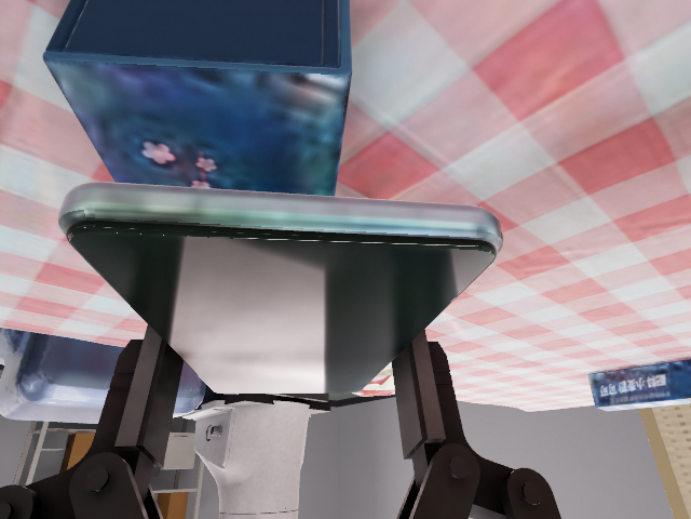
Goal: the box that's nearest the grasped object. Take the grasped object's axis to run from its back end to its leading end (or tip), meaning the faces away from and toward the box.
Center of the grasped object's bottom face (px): (291,331)
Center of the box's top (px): (243,269)
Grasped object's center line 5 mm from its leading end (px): (290,346)
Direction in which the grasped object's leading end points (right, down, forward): [-0.02, -0.90, 0.44]
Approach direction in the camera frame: [-0.02, -0.89, 0.46]
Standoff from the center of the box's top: 20.6 mm
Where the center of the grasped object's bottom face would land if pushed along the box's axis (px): (293,274)

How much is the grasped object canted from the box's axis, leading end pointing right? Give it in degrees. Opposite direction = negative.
0

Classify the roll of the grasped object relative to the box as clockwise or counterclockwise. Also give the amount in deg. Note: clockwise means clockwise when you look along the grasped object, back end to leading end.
Clockwise, 1°

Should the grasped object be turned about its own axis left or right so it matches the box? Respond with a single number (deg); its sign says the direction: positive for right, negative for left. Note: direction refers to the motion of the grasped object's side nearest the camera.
-1

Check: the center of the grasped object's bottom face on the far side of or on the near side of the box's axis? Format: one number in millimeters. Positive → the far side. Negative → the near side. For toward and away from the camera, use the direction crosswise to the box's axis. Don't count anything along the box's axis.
2.2

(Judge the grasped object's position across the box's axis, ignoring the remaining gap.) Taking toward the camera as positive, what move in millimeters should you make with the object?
2.2 mm

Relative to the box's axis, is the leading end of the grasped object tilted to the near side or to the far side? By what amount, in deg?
Near side, 1°

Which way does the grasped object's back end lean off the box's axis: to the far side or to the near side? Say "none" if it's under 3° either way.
none
